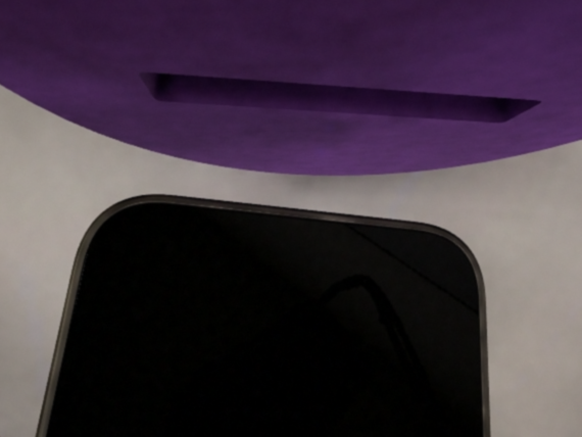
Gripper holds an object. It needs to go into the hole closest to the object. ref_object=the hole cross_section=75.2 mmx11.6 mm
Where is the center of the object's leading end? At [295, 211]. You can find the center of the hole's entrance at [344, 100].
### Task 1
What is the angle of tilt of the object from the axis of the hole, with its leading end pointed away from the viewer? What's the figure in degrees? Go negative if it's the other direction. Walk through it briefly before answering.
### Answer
Leading end at [295, 211]
30 mm back along its center line: [281, 379]
If it were straight, that would be at [292, 376]
The difference has a component of 3.4 px toward the viewer
At about 1.94 px/mm, that's 3.4 / 1.94 = 1.8 mm
Its rear end leans asin(1.8 / 30) = 3° that way, so its leading end points away from the viewer
Answer: 3
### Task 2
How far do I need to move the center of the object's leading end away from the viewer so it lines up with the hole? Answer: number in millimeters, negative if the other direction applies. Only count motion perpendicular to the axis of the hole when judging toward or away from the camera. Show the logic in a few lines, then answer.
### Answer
Leading end at [295, 211], hole at [344, 100]
Gap along the axis ≈ 21.9 mm
Pushed straight in, it lands at [298, 106]
Its miss has a component of 4.8 px away from the viewer
Scale that way ≈ 2.12 px/mm
Offset = 4.8 / 2.12 = 2.3 mm
Answer: -2.3
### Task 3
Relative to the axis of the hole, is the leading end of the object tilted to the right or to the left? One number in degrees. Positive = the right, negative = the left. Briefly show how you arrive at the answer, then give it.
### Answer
Leading end at [295, 211]
30 mm back along its center line: [281, 379]
If it were straight, that would be at [292, 376]
The difference has a component of 9.7 px to the left
At about 5.59 px/mm, that's 9.7 / 5.59 = 1.7 mm
Its rear end leans asin(1.7 / 30) = 3° that way, so its leading end points to the right
Answer: 3
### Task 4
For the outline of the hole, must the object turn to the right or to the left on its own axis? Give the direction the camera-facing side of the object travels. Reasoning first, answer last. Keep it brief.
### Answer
Across its leading end, its midline runs from [136, 194] to [441, 227]
Matched to the hole, that would run from [137, 195] to [443, 227]
So it's rolled about 2° to the right
Answer: left
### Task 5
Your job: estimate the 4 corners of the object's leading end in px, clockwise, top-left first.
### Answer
[128, 188], [454, 224], [429, 230], [143, 199]
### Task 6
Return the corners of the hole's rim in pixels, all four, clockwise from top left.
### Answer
[136, 71], [544, 100], [502, 123], [155, 100]
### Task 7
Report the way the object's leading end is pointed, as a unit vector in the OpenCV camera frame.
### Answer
[0.09, -0.97, 0.22]
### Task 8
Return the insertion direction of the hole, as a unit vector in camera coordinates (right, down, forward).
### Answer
[0.02, -0.99, 0.17]
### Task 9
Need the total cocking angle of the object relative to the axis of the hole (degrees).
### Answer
5
